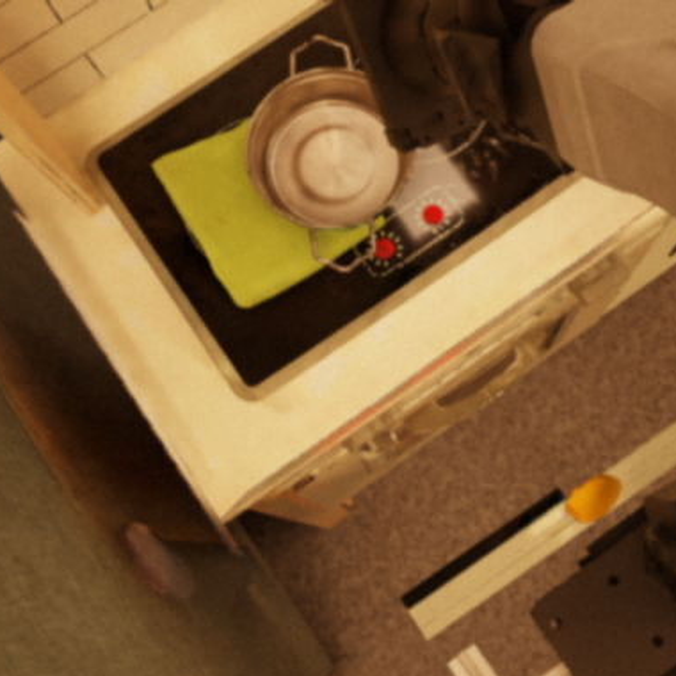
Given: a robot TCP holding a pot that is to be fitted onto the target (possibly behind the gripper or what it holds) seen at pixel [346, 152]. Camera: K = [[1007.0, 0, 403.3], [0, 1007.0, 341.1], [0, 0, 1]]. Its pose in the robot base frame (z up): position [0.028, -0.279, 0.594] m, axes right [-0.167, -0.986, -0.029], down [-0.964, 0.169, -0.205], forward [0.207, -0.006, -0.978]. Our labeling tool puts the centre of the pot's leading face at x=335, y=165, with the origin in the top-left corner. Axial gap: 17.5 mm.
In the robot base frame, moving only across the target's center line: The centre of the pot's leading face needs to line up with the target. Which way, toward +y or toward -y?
-y
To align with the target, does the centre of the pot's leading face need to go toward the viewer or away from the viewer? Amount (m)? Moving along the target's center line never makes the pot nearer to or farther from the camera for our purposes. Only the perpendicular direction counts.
away, 0.0134 m
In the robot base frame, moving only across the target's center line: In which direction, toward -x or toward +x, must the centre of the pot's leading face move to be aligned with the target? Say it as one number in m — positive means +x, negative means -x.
0.0139
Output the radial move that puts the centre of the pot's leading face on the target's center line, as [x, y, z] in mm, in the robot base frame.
[13.9, -7.9, 0.0]
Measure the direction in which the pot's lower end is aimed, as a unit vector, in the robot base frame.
[0.01, 0.00, -1.00]
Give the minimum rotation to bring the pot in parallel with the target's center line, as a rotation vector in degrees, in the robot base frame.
[0, 1, 0]
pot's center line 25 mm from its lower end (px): x=331, y=149
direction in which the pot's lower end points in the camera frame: [0.03, 0.19, 0.98]
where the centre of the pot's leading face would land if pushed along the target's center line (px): x=337, y=175
